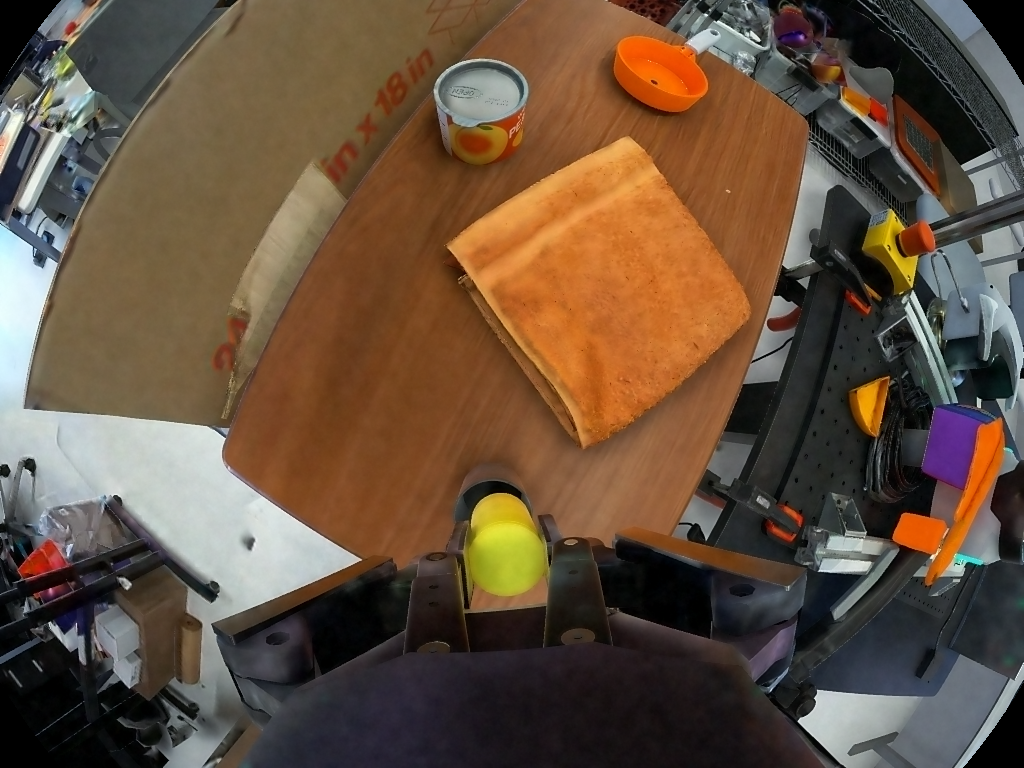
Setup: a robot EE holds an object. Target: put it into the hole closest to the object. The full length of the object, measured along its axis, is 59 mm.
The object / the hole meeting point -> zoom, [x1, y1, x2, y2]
[410, 410, 580, 580]
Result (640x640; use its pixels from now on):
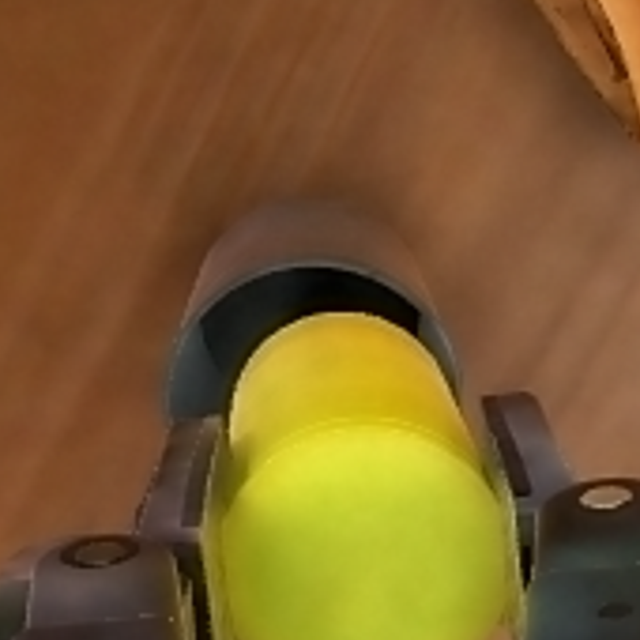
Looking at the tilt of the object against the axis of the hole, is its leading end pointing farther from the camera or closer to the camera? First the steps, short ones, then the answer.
If it were straight, the object would be seen about 17° from end-on
It's seen about 15° from end-on
Its tail end leans 17 - 15 = 2° closer to the camera, so its leading end points farther from the camera
=> farther
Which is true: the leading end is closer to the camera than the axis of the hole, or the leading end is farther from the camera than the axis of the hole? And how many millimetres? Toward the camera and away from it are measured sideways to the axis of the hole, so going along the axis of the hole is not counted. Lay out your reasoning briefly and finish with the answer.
Leading end at x=341, y=417, hole at x=313, y=405
Gap along the axis ≈ 15.4 mm
Pushed straight in, it lands at x=338, y=386
Its miss has a component of 16.7 px closer to the camera
Scale that way ≈ 6.54 px/mm
Offset = 16.7 / 6.54 = 2.6 mm
=> closer, 2.6 mm
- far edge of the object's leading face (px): x=348, y=519
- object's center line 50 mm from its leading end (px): x=360, y=539
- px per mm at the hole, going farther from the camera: 6.5
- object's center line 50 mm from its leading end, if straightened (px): x=355, y=553
